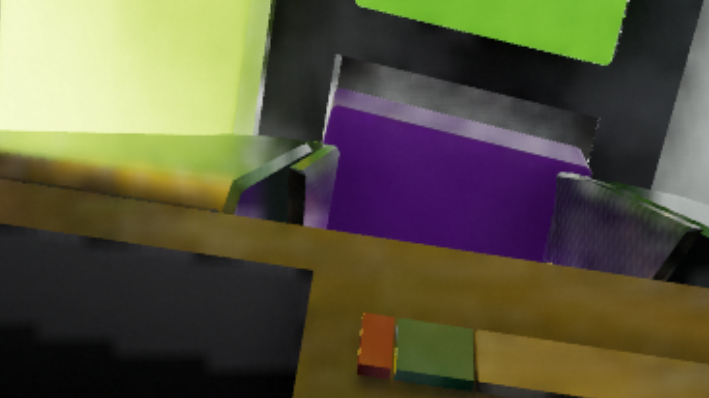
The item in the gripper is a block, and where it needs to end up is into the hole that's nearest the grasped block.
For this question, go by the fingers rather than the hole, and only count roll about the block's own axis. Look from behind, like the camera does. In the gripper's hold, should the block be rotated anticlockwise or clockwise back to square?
It should be rotated anticlockwise by 5.1 degrees.

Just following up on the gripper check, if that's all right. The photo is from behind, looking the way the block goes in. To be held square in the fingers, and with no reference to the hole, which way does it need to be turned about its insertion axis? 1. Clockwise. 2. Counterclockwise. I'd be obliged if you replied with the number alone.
2

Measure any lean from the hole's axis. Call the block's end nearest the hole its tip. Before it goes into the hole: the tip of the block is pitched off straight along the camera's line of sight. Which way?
Away from the lens

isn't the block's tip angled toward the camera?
no

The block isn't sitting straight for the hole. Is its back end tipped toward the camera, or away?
Toward

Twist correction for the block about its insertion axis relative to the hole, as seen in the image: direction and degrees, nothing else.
counterclockwise 3.3°

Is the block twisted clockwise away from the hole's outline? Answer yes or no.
Yes

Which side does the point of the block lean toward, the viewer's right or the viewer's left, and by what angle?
The viewer's left, 6.3°

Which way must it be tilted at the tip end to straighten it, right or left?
right
